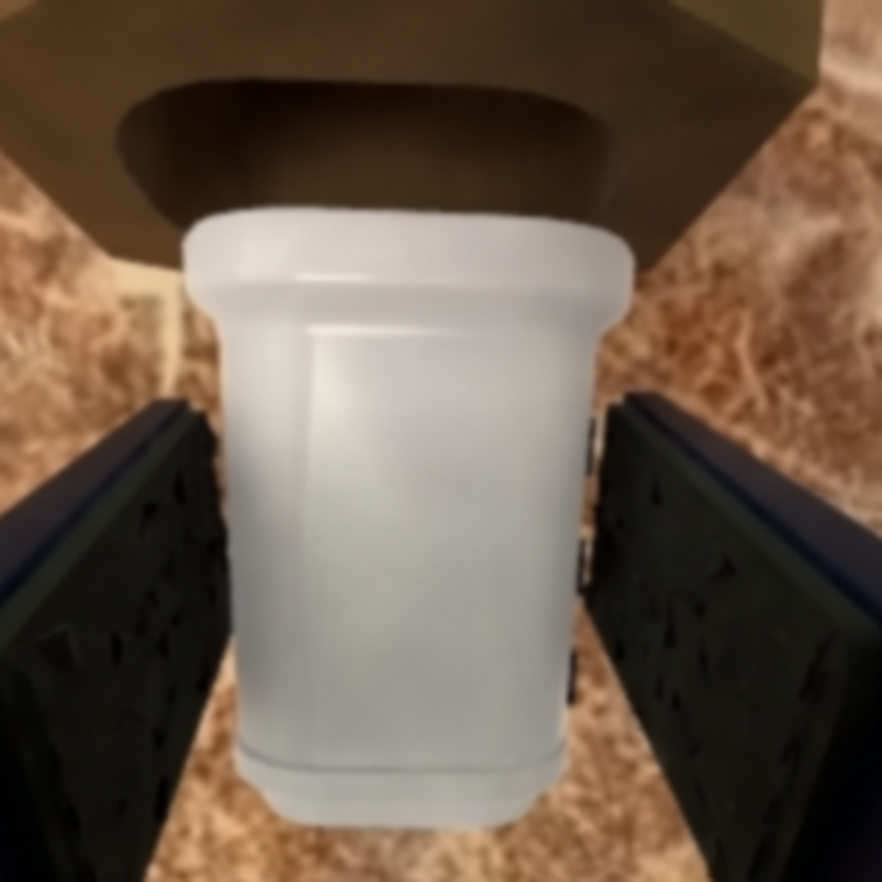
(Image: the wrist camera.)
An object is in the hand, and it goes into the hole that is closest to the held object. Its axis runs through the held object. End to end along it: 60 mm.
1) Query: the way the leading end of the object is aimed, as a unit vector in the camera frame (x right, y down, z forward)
[0.03, -0.97, -0.26]
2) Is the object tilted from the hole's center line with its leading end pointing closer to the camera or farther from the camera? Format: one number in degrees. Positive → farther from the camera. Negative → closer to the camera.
-8
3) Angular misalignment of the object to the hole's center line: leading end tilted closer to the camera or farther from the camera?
Closer
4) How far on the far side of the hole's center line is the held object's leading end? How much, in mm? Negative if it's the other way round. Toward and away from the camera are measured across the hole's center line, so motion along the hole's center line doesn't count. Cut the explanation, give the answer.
1.6
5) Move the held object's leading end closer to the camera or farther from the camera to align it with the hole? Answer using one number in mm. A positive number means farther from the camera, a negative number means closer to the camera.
-1.6
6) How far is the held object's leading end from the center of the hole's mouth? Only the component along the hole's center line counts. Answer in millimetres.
5.0 mm
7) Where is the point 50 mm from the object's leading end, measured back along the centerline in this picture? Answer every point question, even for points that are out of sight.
[402, 712]
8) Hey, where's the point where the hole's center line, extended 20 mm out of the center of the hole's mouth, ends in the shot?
[376, 401]
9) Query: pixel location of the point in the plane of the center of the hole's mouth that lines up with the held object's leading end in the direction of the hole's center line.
[411, 204]
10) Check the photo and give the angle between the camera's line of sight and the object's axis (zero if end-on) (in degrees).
79 degrees
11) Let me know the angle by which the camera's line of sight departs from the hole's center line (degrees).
67 degrees
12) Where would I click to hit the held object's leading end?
[411, 255]
